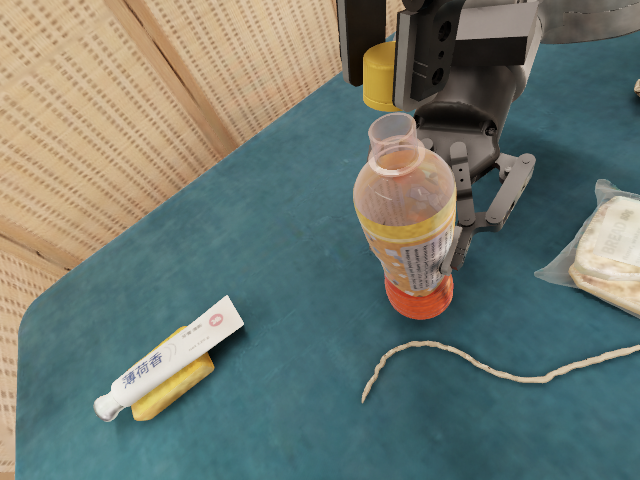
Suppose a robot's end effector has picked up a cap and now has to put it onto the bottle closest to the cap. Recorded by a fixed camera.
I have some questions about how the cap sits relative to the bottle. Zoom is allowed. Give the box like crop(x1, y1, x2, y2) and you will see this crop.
crop(330, 20, 450, 140)
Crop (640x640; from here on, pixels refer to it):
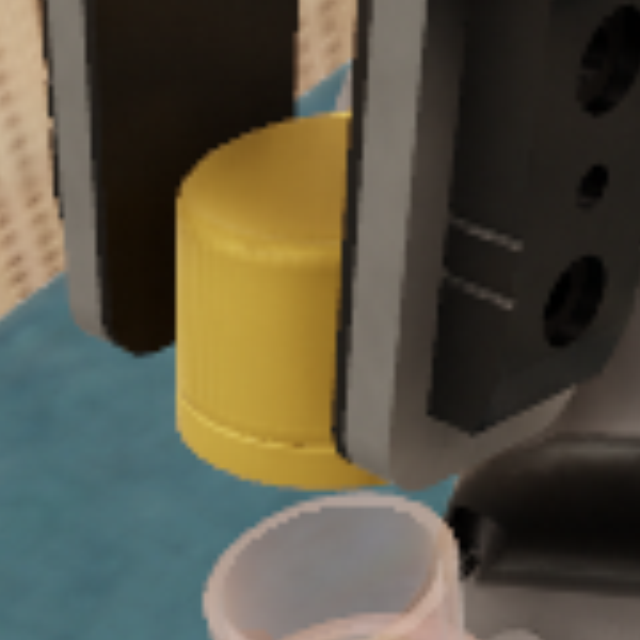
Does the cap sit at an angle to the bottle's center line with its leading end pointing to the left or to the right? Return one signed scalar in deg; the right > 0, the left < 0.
-11
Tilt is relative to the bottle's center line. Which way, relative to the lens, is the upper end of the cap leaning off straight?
Away from the lens
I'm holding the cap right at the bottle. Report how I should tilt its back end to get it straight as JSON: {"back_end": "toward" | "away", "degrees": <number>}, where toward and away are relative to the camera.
{"back_end": "toward", "degrees": 6}
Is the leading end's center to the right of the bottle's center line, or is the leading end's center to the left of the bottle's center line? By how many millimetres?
Right, 3.9 mm
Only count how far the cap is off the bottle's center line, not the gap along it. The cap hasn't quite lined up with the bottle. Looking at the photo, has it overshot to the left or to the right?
It has overshot to the right.
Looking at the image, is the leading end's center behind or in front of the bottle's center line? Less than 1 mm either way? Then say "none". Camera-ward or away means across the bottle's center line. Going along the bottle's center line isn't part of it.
Behind
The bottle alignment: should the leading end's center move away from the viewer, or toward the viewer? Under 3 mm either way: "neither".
neither
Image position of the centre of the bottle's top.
[327, 575]
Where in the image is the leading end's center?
[341, 404]
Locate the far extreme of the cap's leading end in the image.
[324, 331]
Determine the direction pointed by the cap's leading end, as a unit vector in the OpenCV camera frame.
[0.12, 0.64, 0.76]
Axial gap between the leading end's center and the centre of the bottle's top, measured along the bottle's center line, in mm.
16.7 mm
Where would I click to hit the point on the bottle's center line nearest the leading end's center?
[301, 430]
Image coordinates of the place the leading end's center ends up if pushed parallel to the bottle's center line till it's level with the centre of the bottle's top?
[364, 550]
